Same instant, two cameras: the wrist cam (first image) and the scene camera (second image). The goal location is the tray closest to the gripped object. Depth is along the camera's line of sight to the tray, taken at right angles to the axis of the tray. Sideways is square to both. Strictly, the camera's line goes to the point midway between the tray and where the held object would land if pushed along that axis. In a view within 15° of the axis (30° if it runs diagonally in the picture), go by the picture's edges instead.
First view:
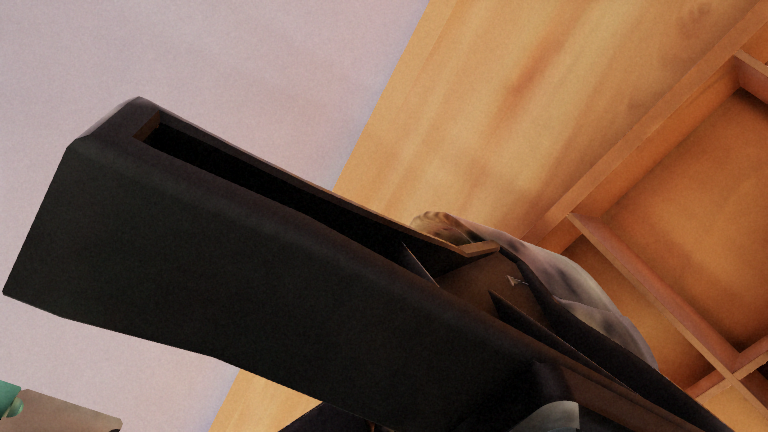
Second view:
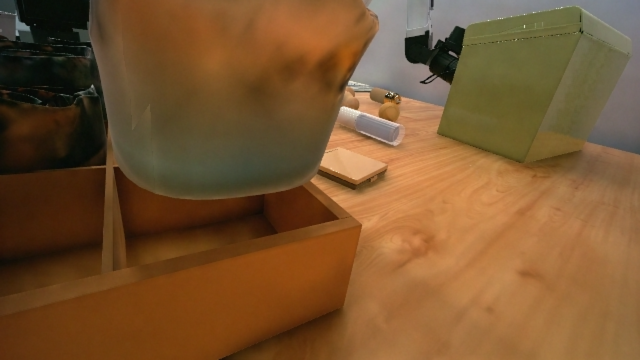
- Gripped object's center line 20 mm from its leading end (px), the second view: [224, 89]
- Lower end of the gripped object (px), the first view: [536, 363]
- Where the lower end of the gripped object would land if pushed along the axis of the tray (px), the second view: [220, 191]
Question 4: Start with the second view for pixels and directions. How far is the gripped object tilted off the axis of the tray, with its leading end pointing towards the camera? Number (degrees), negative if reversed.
-16
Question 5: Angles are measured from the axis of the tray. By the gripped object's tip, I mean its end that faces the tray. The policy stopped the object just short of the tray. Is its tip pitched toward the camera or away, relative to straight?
Its tip is pitched away from the camera.
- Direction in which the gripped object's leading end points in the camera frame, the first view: [0.75, 0.24, 0.61]
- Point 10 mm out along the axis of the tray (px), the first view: [554, 355]
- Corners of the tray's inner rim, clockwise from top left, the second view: [112, 165], [267, 154], [340, 220], [111, 273]
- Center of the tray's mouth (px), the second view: [219, 191]
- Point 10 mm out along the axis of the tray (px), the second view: [219, 171]
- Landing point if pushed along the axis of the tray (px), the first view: [561, 351]
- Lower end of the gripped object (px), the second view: [220, 133]
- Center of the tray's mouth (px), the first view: [562, 351]
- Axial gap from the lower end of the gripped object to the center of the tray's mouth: 28 mm
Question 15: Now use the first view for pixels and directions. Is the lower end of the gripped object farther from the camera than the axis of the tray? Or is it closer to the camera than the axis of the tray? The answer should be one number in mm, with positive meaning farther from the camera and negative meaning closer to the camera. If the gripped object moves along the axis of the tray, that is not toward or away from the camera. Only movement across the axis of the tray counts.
0
